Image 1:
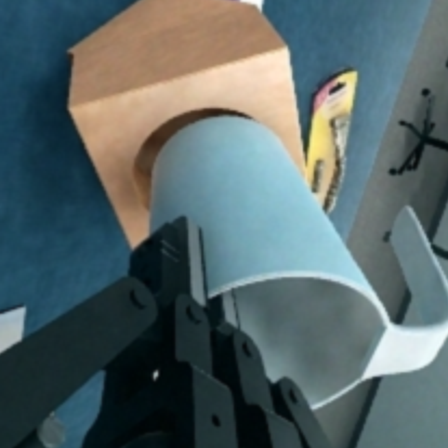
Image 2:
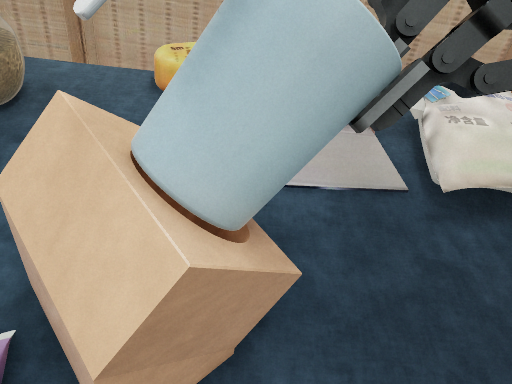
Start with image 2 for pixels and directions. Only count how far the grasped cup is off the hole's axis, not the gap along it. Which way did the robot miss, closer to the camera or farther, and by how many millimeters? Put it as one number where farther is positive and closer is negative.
-4.4 mm
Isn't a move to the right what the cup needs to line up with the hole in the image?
Yes
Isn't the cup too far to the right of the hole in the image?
No
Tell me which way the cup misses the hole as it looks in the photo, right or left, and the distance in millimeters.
Left, 4.3 millimeters
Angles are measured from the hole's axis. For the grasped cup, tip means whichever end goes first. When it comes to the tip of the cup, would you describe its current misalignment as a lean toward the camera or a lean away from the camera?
Toward
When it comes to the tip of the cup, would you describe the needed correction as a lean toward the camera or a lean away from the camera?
Away
